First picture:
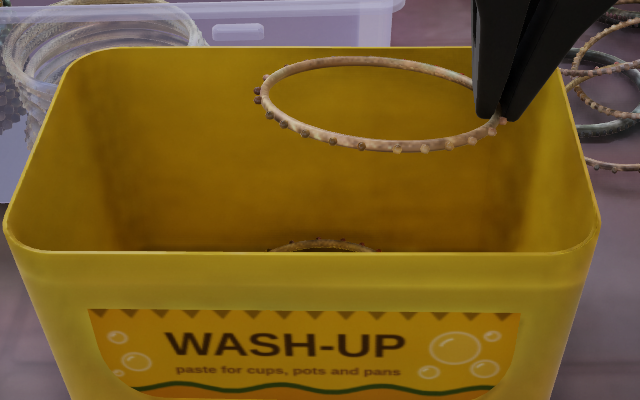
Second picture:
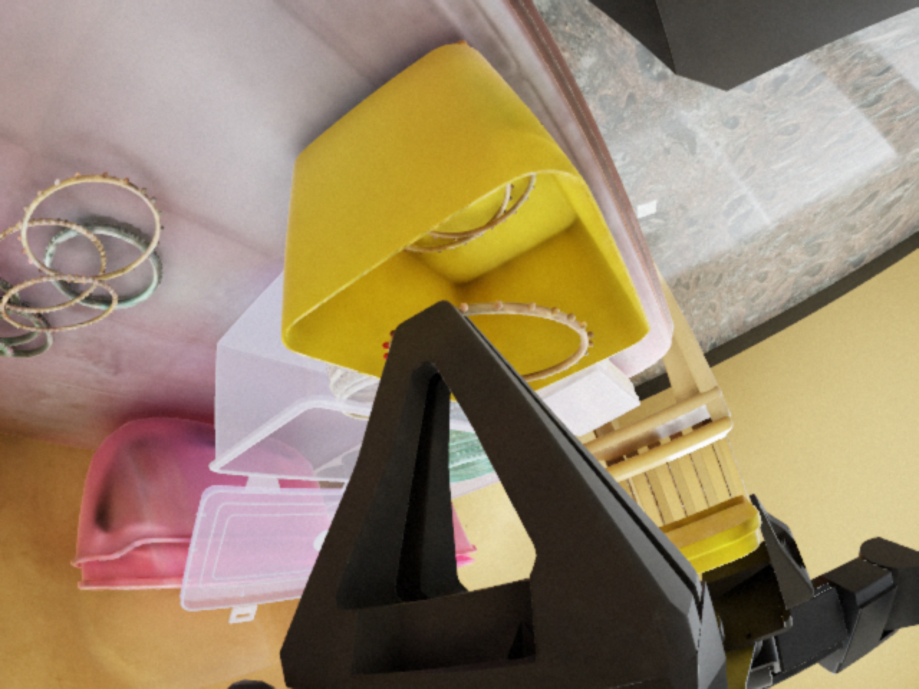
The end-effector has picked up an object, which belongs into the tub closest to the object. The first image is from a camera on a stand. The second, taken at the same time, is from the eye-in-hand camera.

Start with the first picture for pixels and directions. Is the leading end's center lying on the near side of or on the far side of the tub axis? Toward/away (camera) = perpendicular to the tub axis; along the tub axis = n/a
far side
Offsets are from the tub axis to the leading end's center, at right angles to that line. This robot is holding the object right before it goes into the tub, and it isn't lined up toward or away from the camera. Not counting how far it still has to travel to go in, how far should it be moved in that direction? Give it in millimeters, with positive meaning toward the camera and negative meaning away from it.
+1.5 mm
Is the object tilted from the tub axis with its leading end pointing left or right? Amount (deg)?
5 degrees left
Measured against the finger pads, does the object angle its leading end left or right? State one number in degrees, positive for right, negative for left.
2
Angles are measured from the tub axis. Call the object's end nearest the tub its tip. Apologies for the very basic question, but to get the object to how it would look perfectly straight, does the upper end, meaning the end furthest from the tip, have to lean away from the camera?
No
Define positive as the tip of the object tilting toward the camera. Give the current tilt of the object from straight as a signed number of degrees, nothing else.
13
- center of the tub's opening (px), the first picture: (303, 138)
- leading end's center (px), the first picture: (379, 104)
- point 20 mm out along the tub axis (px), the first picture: (300, 64)
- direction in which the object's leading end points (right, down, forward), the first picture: [-0.06, 0.89, 0.45]
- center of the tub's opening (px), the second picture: (511, 337)
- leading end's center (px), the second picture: (488, 348)
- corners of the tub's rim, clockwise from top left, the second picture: (267, 342), (562, 151), (650, 335), (490, 409)
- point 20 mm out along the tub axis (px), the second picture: (532, 395)
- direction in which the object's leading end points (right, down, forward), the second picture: [-0.03, -0.92, 0.39]
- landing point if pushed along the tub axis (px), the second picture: (480, 324)
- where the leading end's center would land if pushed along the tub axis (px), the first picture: (379, 132)
